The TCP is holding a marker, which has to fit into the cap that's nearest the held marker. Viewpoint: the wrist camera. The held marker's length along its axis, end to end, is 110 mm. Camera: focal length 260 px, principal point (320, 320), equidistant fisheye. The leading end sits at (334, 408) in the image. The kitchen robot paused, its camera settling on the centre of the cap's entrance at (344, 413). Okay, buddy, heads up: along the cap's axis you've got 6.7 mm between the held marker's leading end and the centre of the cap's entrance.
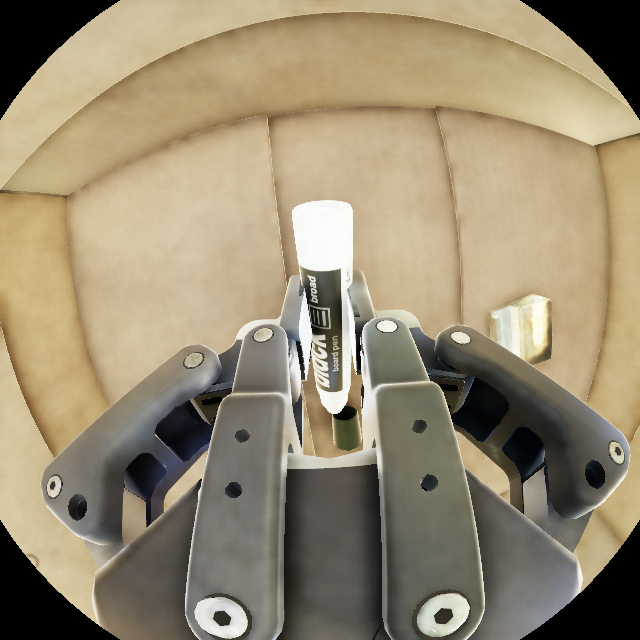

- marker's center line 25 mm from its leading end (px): (333, 382)
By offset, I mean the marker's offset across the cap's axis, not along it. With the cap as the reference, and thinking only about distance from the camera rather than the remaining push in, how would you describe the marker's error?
Closer to the camera than the target
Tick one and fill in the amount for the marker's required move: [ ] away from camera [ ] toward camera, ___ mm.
Away from camera, 3.1 mm
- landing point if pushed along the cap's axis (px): (335, 417)
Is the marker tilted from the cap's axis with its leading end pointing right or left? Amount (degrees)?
left, 3 degrees
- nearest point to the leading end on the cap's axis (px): (343, 403)
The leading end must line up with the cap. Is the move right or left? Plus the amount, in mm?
right, 5.5 mm
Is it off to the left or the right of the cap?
left
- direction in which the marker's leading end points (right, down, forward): [0.07, 0.77, 0.63]
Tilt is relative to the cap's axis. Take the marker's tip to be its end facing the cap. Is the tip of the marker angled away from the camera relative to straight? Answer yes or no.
yes
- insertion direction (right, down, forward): [0.13, 0.96, 0.25]
